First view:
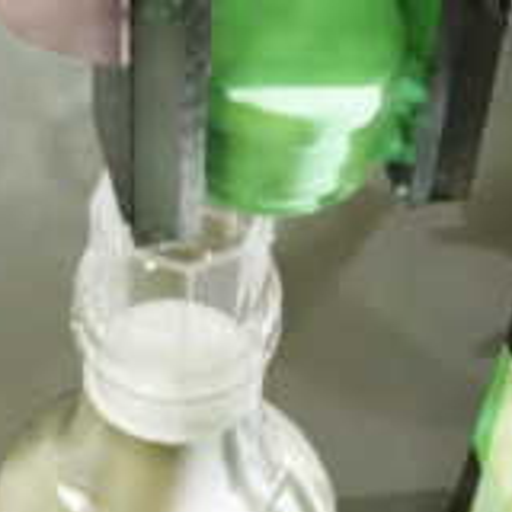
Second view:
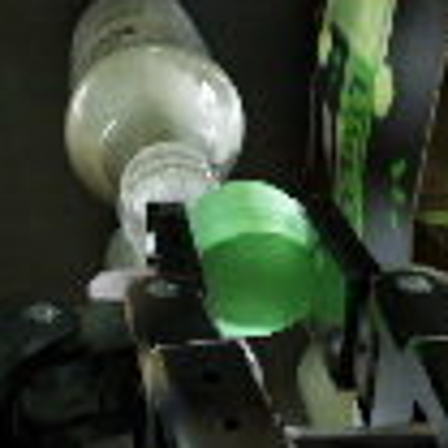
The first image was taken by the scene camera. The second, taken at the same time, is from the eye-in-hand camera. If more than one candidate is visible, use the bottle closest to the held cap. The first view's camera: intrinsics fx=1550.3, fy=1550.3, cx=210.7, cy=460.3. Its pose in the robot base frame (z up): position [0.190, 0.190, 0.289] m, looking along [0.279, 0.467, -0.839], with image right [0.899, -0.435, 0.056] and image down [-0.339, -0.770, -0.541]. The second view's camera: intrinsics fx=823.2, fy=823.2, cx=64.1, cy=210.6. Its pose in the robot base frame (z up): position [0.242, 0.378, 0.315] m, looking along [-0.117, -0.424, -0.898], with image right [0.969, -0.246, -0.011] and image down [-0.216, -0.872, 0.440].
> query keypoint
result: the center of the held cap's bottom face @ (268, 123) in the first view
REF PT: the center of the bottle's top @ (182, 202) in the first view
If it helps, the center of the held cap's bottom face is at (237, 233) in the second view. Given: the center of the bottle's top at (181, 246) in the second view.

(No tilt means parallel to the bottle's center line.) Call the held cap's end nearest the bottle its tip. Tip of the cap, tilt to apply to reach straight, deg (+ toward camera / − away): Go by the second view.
-6°

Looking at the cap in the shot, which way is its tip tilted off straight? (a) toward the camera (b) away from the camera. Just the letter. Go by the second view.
a

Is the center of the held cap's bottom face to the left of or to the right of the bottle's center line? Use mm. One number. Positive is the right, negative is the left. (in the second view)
12

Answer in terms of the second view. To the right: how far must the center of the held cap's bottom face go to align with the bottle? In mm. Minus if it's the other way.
-12

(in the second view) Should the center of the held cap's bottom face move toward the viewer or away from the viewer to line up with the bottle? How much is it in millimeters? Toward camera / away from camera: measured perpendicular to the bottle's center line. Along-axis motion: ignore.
2 mm away

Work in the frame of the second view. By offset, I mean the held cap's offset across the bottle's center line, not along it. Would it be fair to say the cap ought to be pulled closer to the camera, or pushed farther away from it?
pushed

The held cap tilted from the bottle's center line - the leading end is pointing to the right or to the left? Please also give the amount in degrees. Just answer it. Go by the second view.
2° right

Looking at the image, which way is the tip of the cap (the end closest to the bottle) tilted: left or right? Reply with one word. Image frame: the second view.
right
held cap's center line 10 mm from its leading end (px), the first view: (278, 62)
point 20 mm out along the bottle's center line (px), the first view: (191, 63)
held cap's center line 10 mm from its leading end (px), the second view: (246, 263)
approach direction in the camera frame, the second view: [0.01, -0.44, 0.90]
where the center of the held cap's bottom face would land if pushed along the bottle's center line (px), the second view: (233, 223)
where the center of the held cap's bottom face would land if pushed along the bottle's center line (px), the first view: (264, 154)

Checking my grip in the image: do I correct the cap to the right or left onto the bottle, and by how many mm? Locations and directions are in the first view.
Left, 9 mm

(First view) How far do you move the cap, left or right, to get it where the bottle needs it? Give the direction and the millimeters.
9 mm left

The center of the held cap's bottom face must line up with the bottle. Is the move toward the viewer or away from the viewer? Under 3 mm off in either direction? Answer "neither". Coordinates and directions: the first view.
toward
